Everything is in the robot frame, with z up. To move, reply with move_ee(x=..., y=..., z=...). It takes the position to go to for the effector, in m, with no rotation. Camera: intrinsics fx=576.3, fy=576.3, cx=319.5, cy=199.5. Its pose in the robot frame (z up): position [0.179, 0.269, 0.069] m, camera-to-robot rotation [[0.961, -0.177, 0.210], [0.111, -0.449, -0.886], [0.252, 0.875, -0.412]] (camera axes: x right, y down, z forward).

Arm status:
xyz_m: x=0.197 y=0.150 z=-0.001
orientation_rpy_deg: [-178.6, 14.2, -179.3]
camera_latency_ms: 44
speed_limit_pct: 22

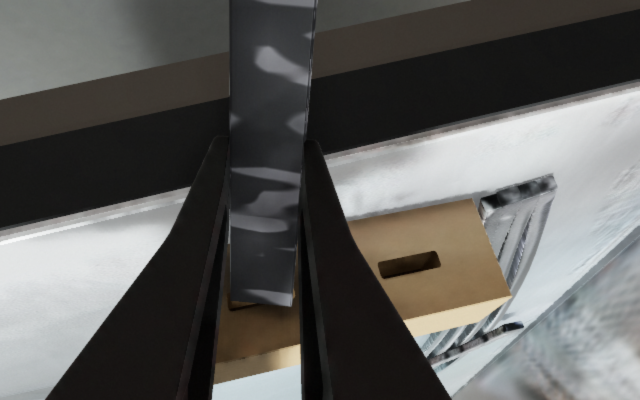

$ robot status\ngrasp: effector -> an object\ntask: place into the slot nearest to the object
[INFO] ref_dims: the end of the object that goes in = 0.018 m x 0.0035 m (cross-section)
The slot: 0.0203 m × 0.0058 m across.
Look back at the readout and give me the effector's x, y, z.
x=0.197 y=0.150 z=-0.001

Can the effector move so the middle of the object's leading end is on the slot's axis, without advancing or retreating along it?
move_ee(x=0.197, y=0.150, z=-0.003)
